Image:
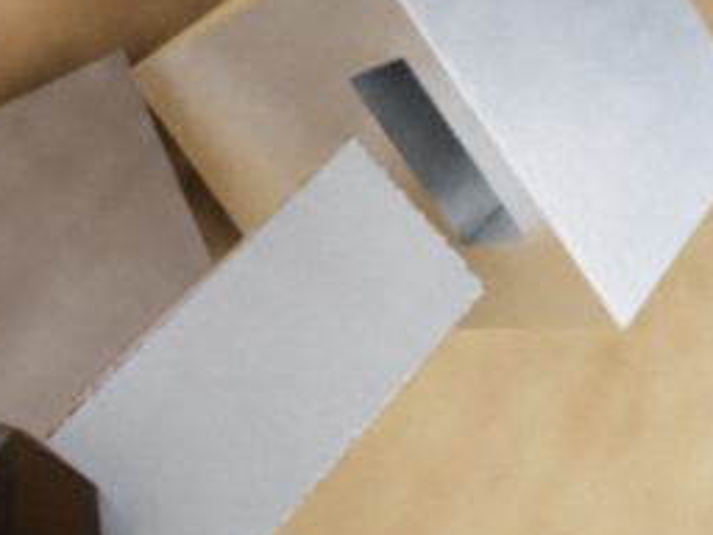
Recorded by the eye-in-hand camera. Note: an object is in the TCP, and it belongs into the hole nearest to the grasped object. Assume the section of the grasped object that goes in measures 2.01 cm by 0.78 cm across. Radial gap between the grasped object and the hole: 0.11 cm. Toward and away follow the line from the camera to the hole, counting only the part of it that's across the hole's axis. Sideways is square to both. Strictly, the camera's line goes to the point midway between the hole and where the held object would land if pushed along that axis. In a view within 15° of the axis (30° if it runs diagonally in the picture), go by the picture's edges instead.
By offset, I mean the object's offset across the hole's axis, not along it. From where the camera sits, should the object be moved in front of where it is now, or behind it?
in front
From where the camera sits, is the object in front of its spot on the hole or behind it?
behind
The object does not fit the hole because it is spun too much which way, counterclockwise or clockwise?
counterclockwise
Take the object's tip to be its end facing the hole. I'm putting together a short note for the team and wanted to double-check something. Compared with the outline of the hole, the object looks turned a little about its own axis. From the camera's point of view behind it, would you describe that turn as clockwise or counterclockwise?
Counterclockwise
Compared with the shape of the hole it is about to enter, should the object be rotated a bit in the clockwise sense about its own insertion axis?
Yes
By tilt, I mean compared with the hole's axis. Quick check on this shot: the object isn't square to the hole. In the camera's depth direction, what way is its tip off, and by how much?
Toward the camera, 9.2°
